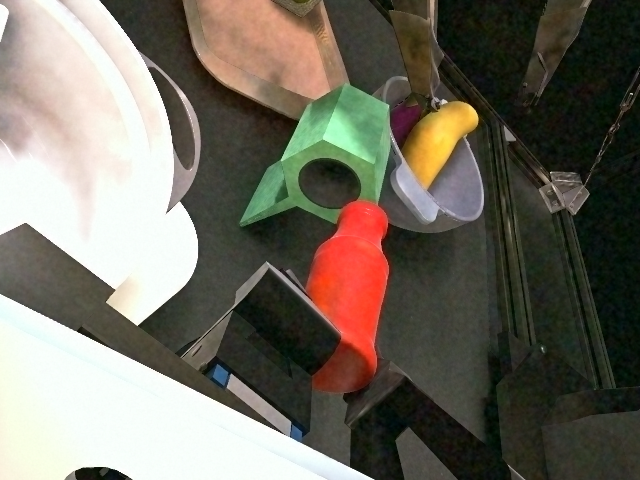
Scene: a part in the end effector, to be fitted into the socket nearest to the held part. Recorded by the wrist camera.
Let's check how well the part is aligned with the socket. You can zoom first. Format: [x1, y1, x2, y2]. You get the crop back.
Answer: [220, 50, 570, 400]
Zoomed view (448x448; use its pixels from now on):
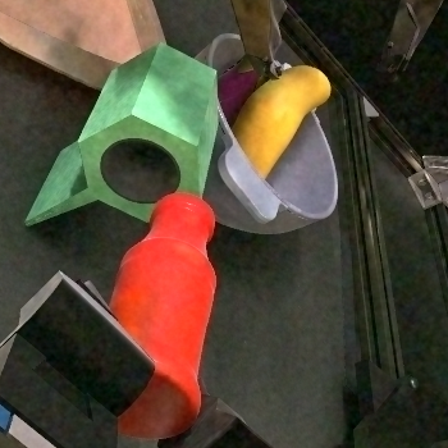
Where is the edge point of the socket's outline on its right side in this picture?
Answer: (176, 183)
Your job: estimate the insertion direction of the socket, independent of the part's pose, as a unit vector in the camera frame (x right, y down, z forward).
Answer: [0.22, -0.69, 0.69]
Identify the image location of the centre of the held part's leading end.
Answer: (183, 217)
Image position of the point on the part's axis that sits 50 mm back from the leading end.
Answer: (154, 325)
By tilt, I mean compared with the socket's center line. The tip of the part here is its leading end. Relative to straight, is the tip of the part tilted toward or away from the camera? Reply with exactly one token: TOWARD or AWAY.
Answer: AWAY
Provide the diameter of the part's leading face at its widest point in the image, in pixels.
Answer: 63 px
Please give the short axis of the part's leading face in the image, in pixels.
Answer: 50 px
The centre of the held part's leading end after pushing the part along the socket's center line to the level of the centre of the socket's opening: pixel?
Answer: (192, 180)
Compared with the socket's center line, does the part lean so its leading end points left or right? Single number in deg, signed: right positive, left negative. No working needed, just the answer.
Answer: 1
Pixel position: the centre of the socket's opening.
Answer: (139, 172)
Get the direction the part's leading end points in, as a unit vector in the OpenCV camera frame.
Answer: [0.23, -0.63, 0.74]
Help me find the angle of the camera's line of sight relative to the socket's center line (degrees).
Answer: 40 deg
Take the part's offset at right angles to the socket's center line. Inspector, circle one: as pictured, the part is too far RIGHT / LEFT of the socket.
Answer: Right
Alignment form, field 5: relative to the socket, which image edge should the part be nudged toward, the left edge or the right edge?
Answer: Left edge
